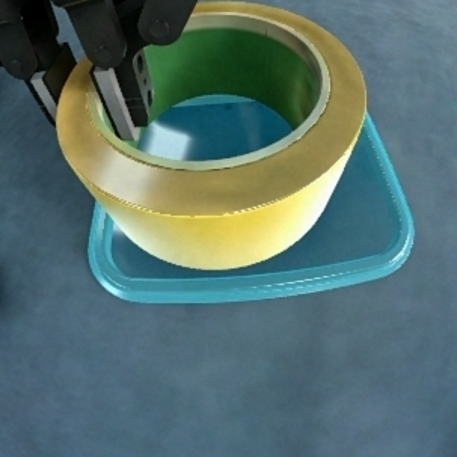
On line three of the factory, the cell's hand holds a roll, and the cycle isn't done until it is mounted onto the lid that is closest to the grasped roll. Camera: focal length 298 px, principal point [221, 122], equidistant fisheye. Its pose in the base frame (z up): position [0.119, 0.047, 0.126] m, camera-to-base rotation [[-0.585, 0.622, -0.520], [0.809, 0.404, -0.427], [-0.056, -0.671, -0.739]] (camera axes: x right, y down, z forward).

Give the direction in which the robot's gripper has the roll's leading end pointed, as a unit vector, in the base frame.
[0.00, 0.00, -1.00]
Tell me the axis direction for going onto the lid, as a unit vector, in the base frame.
[0.00, 0.00, -1.00]
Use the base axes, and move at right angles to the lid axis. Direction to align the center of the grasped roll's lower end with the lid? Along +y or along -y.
+y
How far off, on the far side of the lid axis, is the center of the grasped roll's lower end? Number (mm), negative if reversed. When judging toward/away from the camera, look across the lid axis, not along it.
5.1
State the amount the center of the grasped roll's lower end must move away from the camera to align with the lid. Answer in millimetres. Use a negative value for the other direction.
-5.1
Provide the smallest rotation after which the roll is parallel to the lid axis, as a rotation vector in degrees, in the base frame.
[0, 0, 0]
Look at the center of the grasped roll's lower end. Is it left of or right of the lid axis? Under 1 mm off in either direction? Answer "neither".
Left
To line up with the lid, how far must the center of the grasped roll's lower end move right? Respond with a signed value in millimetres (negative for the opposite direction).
14.7
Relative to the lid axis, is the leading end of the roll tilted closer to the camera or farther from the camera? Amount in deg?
Closer, 0.4 degrees
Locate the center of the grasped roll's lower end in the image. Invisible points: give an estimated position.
[215, 152]
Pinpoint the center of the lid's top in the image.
[249, 166]
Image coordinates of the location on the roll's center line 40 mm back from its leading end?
[207, 83]
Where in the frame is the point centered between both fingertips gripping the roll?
[102, 113]
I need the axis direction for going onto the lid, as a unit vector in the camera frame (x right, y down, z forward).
[0.06, 0.67, 0.74]
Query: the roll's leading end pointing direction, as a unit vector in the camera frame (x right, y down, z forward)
[0.06, 0.68, 0.73]
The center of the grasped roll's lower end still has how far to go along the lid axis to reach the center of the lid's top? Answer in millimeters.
5.3 mm
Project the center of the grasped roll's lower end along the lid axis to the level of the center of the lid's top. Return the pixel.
[216, 158]
